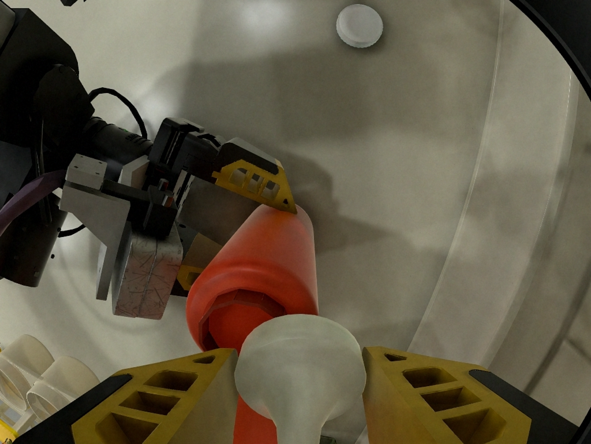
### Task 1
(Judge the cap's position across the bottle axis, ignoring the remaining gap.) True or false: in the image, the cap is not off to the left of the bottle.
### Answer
True

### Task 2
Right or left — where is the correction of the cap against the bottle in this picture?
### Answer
Left

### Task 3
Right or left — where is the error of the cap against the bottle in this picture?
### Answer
Right
